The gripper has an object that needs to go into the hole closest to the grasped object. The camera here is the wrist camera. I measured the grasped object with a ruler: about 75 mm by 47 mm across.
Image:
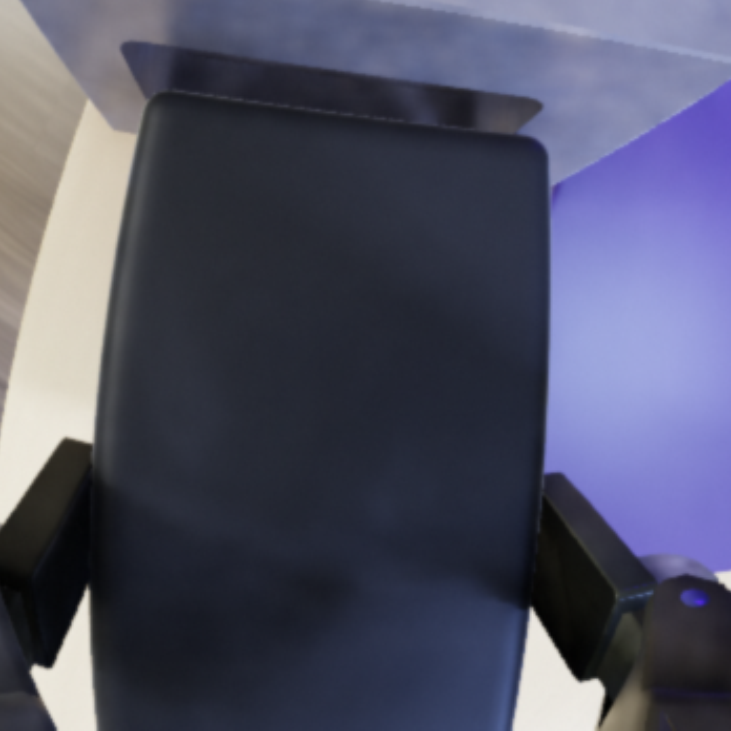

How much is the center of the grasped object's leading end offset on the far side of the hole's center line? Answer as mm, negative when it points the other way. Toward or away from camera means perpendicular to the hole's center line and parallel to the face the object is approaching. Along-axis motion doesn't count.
+5.7
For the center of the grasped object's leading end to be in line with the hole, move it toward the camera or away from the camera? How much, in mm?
Toward, 5.7 mm
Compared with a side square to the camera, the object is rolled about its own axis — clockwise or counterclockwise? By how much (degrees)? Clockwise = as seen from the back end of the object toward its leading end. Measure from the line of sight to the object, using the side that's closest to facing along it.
Clockwise, 4°
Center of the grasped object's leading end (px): (342, 146)
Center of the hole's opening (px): (324, 118)
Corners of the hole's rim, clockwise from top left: (113, 37), (553, 100), (469, 170), (161, 128)
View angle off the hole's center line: 70°
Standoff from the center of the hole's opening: 3.6 mm
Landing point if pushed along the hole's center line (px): (343, 130)
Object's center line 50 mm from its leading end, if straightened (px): (318, 389)
